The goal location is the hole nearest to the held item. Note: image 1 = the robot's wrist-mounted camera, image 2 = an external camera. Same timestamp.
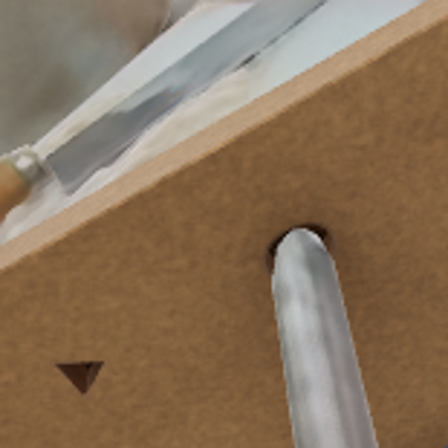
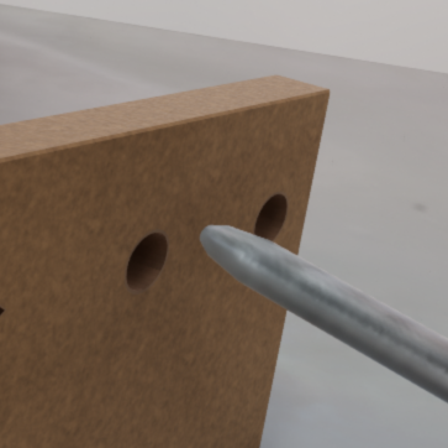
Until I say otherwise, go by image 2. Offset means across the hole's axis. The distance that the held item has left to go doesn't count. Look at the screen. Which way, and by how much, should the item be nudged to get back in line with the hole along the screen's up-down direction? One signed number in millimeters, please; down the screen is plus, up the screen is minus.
+10.4 mm

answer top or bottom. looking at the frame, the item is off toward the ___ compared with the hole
top

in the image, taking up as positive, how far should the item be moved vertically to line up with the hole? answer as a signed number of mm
-10.4 mm

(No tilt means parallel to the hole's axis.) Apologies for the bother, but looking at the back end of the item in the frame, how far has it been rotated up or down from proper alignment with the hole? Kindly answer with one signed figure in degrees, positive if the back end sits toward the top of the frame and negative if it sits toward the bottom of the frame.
-10°

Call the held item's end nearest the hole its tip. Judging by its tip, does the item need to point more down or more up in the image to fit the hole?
down
